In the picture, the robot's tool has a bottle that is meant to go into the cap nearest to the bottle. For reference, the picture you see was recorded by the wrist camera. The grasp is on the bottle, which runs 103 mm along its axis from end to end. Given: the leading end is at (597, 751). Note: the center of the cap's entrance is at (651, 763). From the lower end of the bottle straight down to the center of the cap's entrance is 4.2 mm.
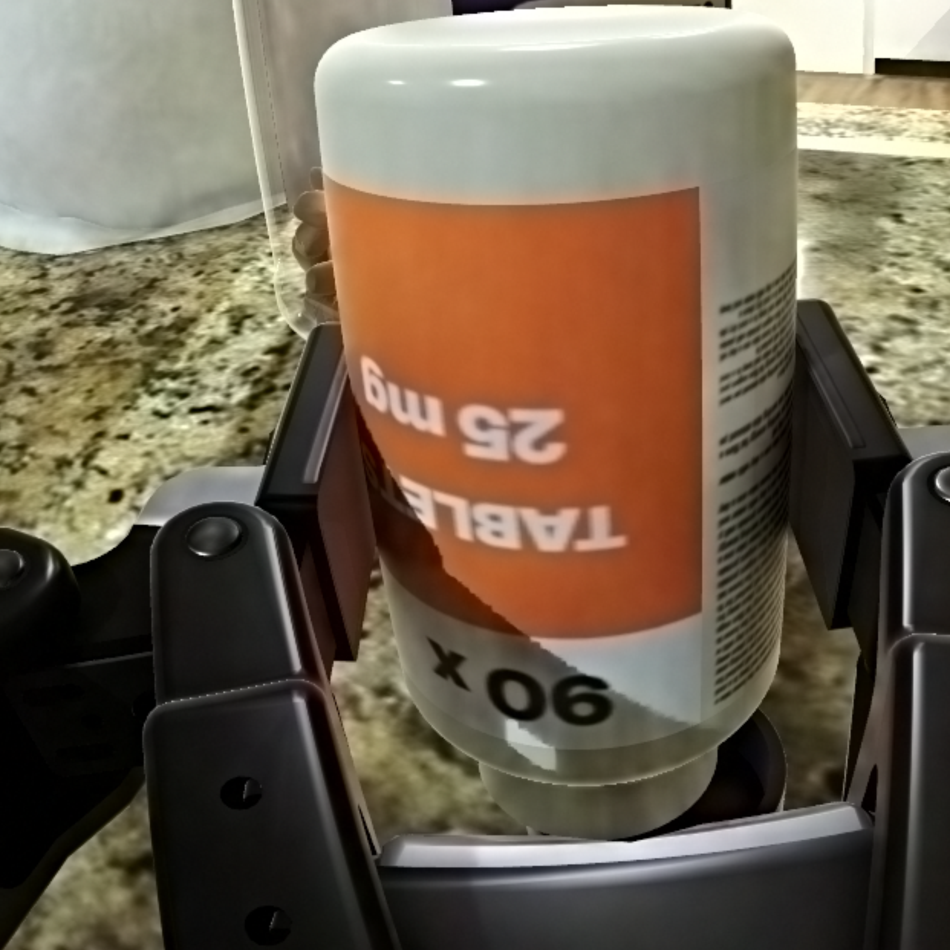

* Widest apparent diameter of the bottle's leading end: 238 px
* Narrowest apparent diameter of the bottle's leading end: 166 px
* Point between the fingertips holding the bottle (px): (571, 367)
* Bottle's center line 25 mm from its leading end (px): (589, 628)
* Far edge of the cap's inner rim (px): (643, 679)
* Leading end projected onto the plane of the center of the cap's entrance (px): (599, 767)
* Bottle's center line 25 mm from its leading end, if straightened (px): (586, 640)

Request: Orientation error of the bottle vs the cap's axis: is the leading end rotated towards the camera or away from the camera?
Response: Towards

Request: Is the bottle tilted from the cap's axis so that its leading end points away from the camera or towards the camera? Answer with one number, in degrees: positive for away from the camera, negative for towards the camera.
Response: -5

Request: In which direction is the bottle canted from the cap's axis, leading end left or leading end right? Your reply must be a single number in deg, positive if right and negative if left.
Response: -1

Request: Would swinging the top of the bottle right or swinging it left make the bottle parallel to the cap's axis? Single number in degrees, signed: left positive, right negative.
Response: +1
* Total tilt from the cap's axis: 5 deg
